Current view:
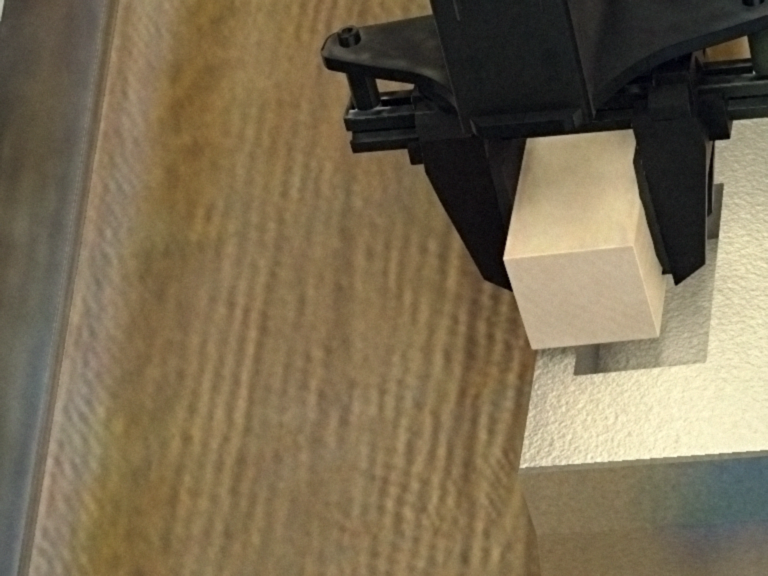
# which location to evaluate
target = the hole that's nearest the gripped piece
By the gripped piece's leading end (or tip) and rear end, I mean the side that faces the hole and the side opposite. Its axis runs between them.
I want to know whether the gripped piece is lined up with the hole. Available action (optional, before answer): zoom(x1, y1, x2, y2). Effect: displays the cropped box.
zoom(338, 70, 768, 500)
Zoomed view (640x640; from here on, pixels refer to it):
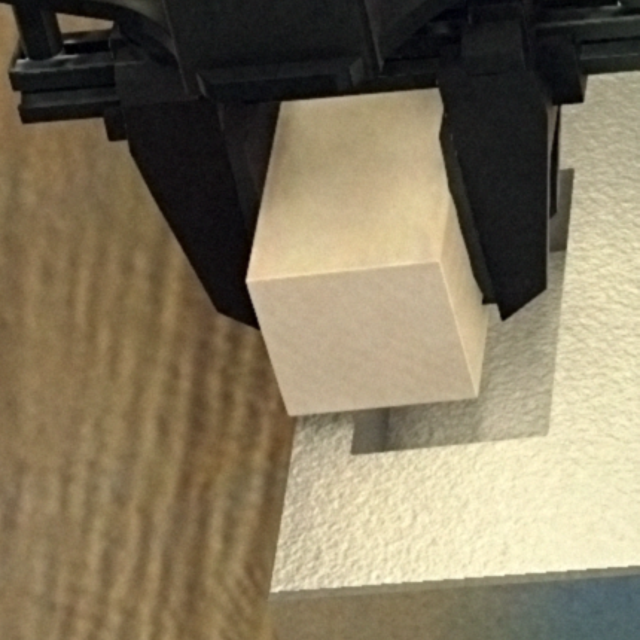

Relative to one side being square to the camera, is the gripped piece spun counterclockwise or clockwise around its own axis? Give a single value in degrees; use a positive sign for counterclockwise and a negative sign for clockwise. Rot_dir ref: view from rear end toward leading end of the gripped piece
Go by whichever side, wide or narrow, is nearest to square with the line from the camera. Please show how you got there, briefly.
Across its leading end, its midline runs from (312, 284) to (496, 268)
Square to the camera, that would run from (312, 301) to (495, 251)
So it's rolled about 16° clockwise
Answer: -16

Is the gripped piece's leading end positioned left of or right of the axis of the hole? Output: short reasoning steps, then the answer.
Leading end at (403, 276), hole at (465, 307)
Gap along the axis ≈ 5.8 mm
Pushed straight in, it lands at (411, 303)
Its miss has a component of 51.1 px left
Scale that way ≈ 6.35 px/mm
Offset = 51.1 / 6.35 = 8.0 mm
Answer: Left

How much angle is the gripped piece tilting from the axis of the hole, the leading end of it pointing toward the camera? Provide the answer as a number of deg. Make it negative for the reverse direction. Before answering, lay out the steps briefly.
Leading end at (403, 276)
20 mm back along its center line: (377, 180)
If it were straight, that would be at (377, 180)
The difference has a component of 0.6 px away from the camera
At about 4.05 px/mm, that's 0.6 / 4.05 = 0.1 mm
Its rear end leans asin(0.1 / 20) = 0° that way
Answer: 0

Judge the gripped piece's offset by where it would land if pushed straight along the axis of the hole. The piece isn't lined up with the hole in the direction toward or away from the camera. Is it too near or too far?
Too far

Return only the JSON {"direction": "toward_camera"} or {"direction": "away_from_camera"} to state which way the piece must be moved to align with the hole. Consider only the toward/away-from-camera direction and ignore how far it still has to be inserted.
{"direction": "toward_camera"}
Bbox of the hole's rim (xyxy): [349, 167, 574, 455]
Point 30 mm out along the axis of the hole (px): (427, 164)
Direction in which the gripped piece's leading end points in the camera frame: [0.25, 0.74, 0.63]
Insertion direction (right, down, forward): [0.25, 0.73, 0.63]
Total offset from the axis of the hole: 9.2 mm
